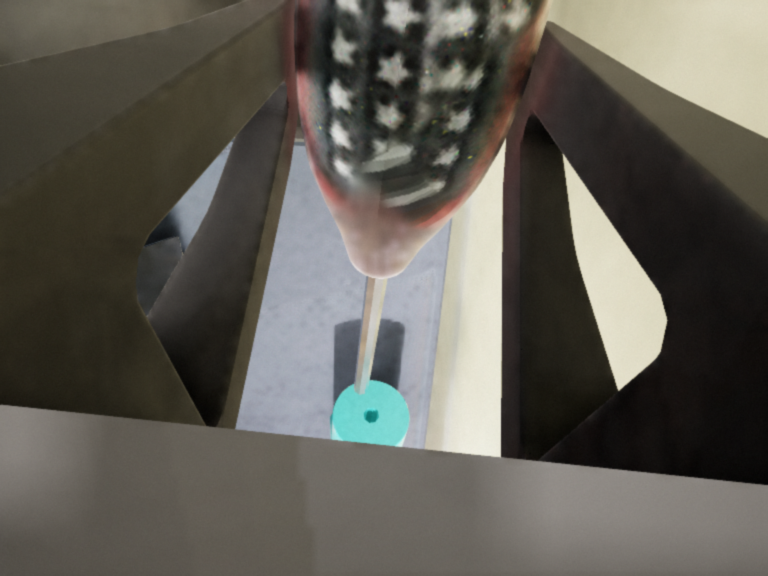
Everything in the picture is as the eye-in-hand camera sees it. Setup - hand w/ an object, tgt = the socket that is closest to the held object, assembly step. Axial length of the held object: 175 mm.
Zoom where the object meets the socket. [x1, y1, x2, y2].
[310, 320, 430, 440]
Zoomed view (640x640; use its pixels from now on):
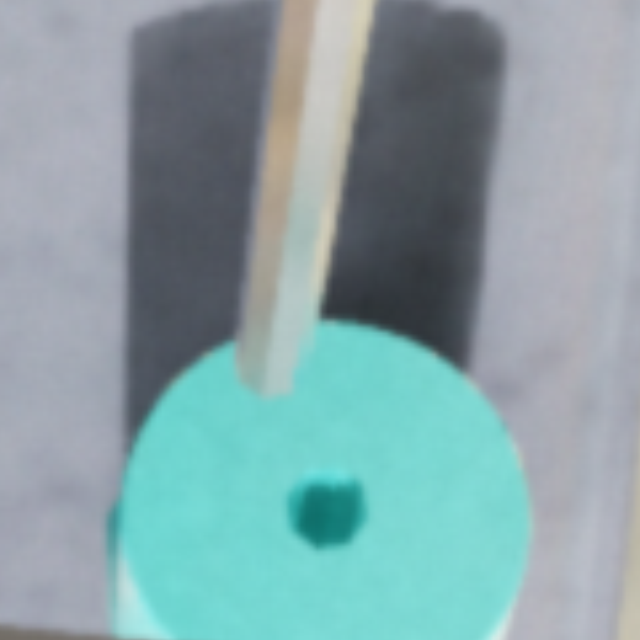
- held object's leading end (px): x=270, y=367
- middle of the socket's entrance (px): x=326, y=507
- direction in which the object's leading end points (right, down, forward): [-0.09, 0.51, 0.85]
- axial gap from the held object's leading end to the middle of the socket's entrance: 27 mm
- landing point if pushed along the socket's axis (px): x=252, y=517
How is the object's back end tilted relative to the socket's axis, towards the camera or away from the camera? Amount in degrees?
towards, 4 deg
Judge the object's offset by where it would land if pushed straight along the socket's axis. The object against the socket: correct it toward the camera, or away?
away
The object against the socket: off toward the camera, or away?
toward the camera
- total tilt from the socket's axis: 4 deg
